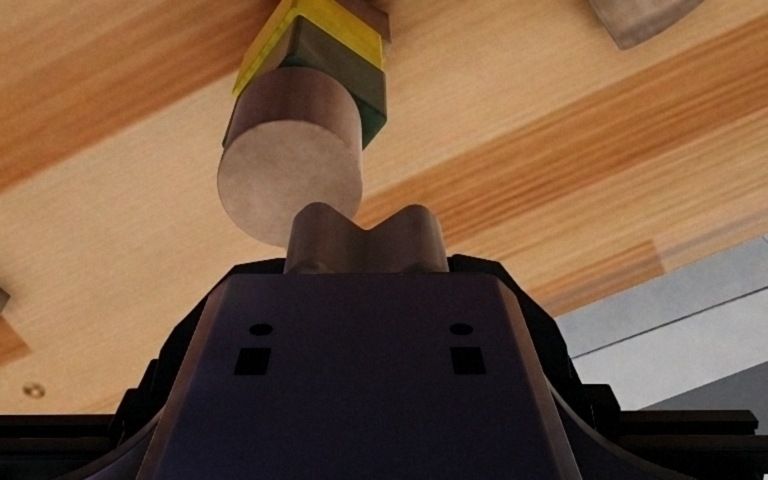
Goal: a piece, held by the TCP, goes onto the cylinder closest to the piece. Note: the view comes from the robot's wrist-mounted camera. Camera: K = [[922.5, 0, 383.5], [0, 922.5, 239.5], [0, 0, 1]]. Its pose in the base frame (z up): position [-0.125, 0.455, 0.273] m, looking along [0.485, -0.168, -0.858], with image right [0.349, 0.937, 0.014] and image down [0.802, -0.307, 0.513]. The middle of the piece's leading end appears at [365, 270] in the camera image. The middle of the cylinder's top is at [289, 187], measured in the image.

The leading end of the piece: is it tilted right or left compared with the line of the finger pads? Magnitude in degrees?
Hard to tell from this view: probably between 37° left and 4° right. A closer look or another angle would help.

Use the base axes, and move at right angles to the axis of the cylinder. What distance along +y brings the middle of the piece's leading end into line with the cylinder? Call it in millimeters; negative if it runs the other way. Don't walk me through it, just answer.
-11.9

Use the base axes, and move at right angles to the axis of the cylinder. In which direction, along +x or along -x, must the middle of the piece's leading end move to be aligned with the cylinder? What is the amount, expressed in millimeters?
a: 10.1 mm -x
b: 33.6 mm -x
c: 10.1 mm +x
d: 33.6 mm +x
a

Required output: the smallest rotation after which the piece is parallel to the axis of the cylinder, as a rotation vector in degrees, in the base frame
[3, 6, 0]

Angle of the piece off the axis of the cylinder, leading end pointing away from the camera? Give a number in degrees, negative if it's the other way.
7

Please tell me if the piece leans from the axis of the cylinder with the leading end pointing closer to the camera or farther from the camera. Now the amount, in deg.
farther, 7°

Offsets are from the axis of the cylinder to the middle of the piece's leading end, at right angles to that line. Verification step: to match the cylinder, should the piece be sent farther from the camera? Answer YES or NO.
NO

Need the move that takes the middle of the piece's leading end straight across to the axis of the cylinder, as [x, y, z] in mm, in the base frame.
[-10.1, -11.9, 0.0]
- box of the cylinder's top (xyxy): [216, 119, 362, 249]
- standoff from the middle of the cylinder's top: 21.8 mm
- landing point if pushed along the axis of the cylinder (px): [365, 210]
